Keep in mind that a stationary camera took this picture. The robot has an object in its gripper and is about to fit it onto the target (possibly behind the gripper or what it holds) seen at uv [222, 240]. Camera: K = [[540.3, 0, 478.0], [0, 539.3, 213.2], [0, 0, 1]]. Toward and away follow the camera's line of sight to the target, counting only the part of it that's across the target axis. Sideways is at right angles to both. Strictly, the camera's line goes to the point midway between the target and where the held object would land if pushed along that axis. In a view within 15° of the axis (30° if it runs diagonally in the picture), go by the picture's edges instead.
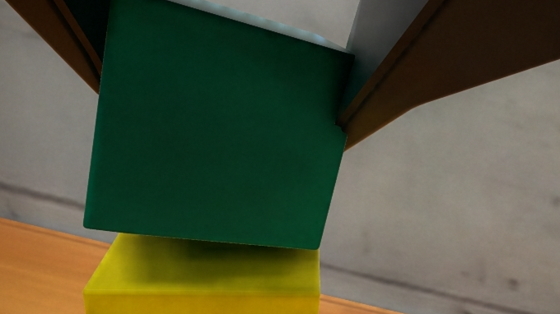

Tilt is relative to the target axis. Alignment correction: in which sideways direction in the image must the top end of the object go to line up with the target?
Left
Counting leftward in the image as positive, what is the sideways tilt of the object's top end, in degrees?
-9.4°
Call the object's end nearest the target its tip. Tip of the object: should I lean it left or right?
Right.
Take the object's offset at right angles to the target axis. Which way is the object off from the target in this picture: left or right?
left
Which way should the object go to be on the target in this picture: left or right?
right
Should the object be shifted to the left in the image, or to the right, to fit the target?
It should be shifted to the right.
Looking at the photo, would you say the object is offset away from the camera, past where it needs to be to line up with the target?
Yes
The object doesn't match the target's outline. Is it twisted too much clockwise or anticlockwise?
anticlockwise
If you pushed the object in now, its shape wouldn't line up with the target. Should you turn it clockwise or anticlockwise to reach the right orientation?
Turn it clockwise.
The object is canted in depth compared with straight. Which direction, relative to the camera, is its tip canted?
Toward the camera
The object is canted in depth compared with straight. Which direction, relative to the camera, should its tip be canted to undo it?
Away from the camera
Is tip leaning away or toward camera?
toward
